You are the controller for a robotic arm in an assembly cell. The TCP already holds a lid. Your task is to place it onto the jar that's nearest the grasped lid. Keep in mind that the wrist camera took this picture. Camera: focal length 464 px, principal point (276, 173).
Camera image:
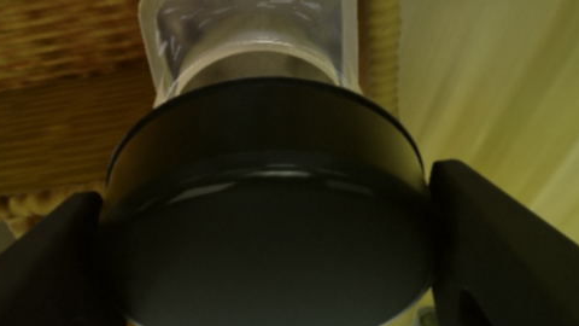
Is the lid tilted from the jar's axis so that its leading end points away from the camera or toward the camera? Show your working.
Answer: If it were straight, the lid would be seen about 43° from end-on
It's seen about 50° from end-on
Its tail end leans 50 - 43 = 7° away from the camera, so its leading end points toward the camera
Answer: Toward

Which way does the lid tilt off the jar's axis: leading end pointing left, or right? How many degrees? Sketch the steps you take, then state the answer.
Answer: Leading end at (267, 203)
10 mm back along its center line: (270, 263)
If it were straight, that would be at (270, 257)
The difference has a component of 1.2 px left
At about 7.93 px/mm, that's 1.2 / 7.93 = 0.2 mm
Its tail end leans asin(0.2 / 10) = 1° that way, so its leading end points right
Answer: 1 deg right

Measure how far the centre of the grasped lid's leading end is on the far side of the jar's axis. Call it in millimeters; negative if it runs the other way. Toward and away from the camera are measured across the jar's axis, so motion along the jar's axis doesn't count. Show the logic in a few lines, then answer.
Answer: Leading end at (267, 203), jar at (261, 138)
Gap along the axis ≈ 18.3 mm
Pushed straight on, it lands at (262, 131)
Its miss has a component of 7.2 px toward the camera
Scale that way ≈ 4.79 px/mm
Offset = 7.2 / 4.79 = 1.5 mm
Answer: -1.5
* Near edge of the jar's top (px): (254, 33)
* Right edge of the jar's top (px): (369, 131)
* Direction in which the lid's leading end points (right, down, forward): [-0.05, -0.73, 0.68]
